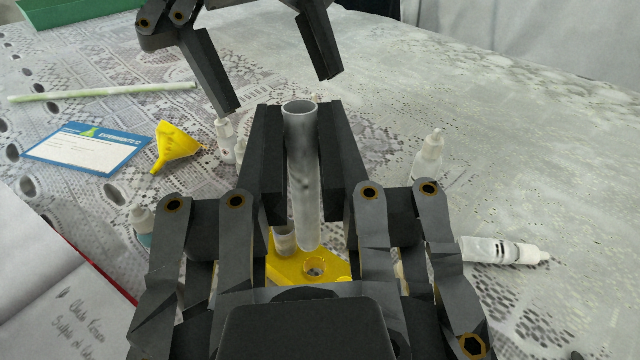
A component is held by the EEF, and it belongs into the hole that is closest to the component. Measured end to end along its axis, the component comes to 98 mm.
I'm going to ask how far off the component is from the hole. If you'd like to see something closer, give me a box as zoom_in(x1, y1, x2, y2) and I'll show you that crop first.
zoom_in(250, 160, 380, 290)
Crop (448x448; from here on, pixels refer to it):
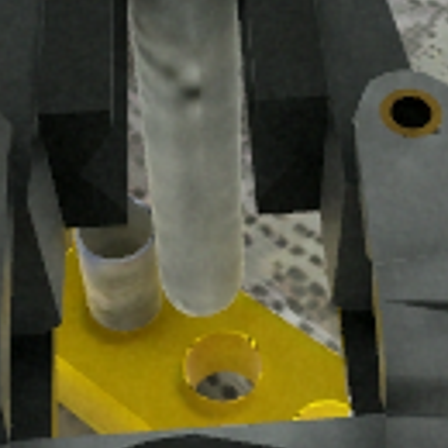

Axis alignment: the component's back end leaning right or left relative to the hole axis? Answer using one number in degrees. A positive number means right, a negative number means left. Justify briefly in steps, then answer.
Leading end at (202, 293)
50 mm back along its center line: (189, 92)
If it were straight, that would be at (191, 120)
The difference has a component of 0.5 px left
At about 6.27 px/mm, that's 0.5 / 6.27 = 0.1 mm
Its back end leans asin(0.1 / 50) = 0° that way
Final answer: 0

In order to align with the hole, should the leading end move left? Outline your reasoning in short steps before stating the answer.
Leading end at (202, 293), hole at (223, 365)
Gap along the axis ≈ 28.2 mm
Pushed straight in, it lands at (207, 366)
Its miss has a component of 15.5 px left
Scale that way ≈ 4.74 px/mm
Offset = 15.5 / 4.74 = 3.3 mm
Final answer: No

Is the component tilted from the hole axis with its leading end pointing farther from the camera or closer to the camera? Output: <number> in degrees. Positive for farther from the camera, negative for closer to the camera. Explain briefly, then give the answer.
Leading end at (202, 293)
50 mm back along its center line: (189, 92)
If it were straight, that would be at (191, 120)
The difference has a component of 30.0 px farther from the camera
At about 4.63 px/mm, that's 30.0 / 4.63 = 6.5 mm
Its back end leans asin(6.5 / 50) = 7° that way, so its leading end points closer to the camera
Final answer: -7

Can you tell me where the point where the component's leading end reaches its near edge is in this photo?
(204, 321)

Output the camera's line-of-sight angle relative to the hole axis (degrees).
28

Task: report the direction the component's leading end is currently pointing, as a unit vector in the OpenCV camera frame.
[0.02, 0.78, 0.62]

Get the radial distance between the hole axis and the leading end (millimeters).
3.3
